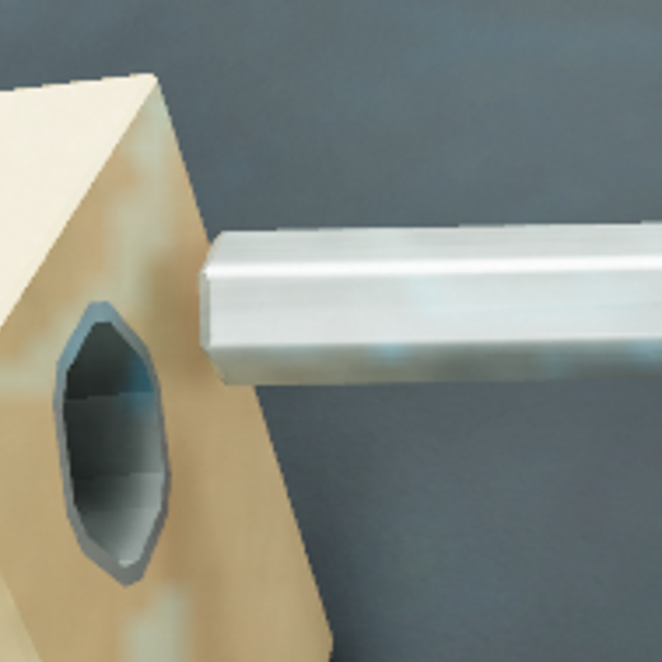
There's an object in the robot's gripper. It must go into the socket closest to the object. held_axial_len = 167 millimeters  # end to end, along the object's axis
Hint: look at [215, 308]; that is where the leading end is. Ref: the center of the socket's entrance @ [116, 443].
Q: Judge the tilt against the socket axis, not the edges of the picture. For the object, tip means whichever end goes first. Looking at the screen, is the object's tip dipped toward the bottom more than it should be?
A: No
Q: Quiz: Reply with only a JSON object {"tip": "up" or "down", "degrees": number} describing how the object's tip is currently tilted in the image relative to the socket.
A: {"tip": "up", "degrees": 5}
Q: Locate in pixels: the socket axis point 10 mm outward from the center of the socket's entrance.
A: [267, 427]
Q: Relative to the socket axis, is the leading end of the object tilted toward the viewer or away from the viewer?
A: Toward
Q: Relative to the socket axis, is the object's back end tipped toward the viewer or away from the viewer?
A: Away
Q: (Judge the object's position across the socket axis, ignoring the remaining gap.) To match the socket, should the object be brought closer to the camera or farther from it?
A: Closer
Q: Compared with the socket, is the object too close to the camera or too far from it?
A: Too far
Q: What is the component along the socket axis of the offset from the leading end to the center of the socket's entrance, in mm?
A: 5.0 mm
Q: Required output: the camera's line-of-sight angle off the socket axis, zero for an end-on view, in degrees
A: 67°
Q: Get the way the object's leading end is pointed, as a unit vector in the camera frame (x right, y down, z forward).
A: [-1.00, 0.02, 0.00]
